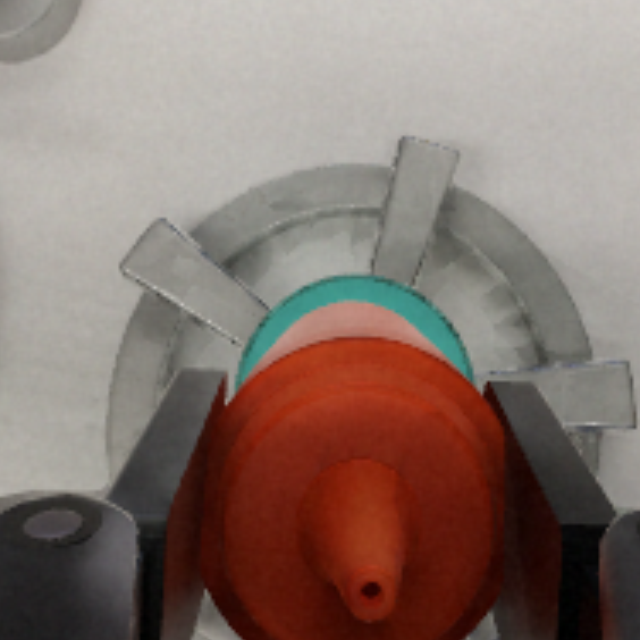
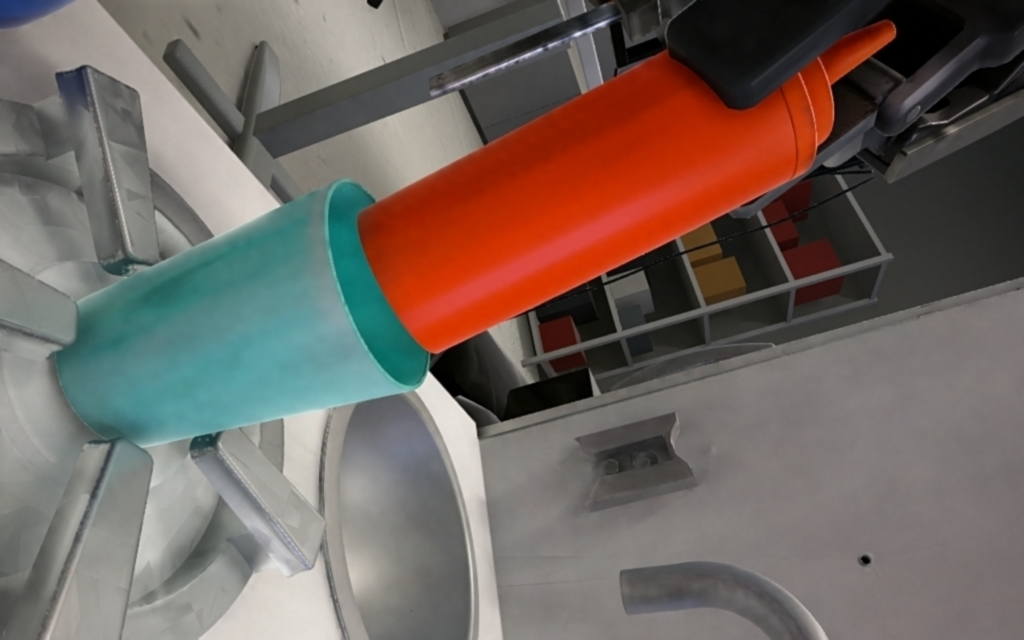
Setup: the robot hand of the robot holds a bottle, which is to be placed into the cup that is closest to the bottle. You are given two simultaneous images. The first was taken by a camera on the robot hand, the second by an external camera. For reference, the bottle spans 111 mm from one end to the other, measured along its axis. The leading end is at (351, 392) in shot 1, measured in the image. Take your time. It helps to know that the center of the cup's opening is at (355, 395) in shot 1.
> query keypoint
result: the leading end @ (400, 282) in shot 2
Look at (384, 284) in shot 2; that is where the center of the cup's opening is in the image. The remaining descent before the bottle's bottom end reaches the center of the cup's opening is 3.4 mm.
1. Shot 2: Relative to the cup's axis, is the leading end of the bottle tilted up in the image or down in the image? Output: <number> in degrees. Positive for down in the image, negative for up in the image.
9
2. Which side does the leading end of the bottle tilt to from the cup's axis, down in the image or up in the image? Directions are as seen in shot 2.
Down
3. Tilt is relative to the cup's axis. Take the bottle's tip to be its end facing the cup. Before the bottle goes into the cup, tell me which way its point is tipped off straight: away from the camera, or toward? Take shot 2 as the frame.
Toward
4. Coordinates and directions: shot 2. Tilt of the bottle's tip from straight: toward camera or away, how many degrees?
Toward, 4°
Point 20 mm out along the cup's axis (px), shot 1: (355, 392)
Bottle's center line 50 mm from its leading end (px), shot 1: (353, 443)
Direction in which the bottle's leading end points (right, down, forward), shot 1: [-0.05, 0.18, 0.98]
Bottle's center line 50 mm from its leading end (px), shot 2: (609, 175)
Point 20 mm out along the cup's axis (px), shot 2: (469, 256)
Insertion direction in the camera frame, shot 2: [-0.94, 0.29, 0.17]
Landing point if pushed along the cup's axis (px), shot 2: (386, 287)
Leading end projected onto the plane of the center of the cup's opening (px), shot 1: (351, 393)
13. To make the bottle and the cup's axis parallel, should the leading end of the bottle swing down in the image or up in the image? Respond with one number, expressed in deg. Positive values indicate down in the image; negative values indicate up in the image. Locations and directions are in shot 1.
10
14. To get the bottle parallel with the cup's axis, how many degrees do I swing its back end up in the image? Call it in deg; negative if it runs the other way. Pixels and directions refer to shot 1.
10
